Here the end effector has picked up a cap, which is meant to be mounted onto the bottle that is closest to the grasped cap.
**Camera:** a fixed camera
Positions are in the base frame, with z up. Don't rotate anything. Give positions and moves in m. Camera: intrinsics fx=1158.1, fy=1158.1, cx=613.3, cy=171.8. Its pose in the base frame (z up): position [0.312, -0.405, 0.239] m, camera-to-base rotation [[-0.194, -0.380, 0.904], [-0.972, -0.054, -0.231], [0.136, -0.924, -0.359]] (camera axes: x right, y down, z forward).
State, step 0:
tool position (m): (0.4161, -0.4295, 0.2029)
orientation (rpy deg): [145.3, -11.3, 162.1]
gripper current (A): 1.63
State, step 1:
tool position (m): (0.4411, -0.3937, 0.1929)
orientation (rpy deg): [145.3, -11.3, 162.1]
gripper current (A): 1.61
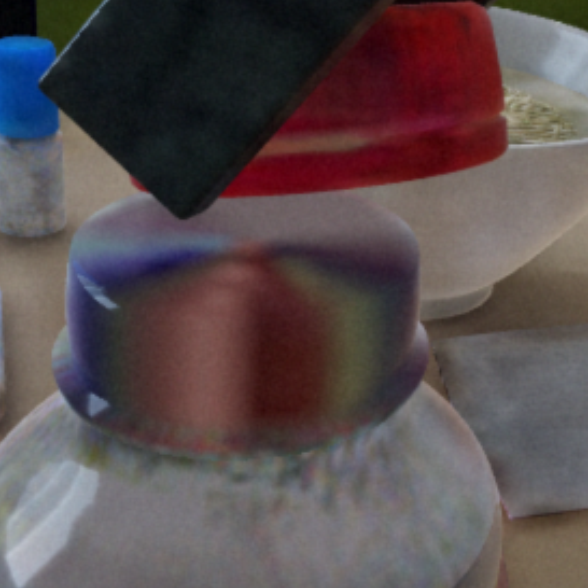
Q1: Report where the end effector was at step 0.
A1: (0.4161, -0.4295, 0.2029)
